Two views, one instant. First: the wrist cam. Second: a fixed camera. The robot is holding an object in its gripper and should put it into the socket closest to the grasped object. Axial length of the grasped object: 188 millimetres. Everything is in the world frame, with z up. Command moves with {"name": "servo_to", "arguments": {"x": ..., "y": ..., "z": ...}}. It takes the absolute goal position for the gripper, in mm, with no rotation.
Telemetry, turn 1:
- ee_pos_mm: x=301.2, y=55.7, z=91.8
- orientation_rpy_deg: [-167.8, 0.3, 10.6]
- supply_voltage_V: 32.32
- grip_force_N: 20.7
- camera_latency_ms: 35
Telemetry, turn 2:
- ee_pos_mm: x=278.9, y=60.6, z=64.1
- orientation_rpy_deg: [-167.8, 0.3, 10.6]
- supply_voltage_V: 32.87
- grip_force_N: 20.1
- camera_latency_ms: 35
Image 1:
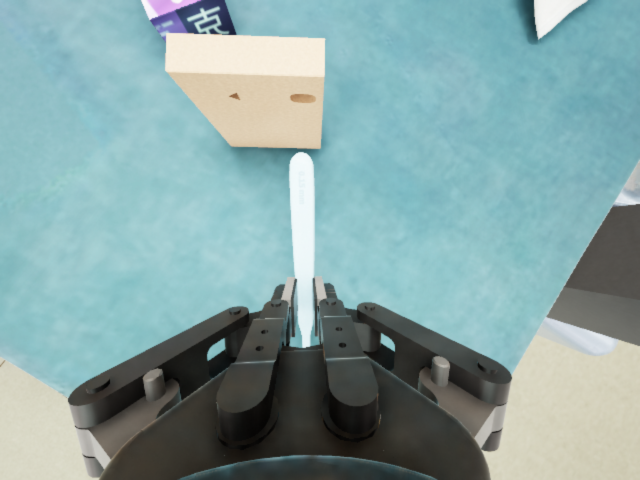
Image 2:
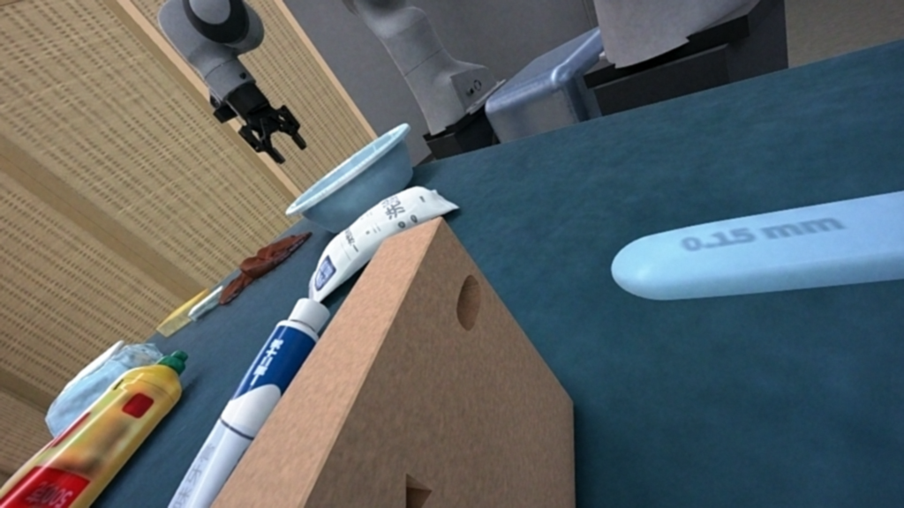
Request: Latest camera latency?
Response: 35 ms
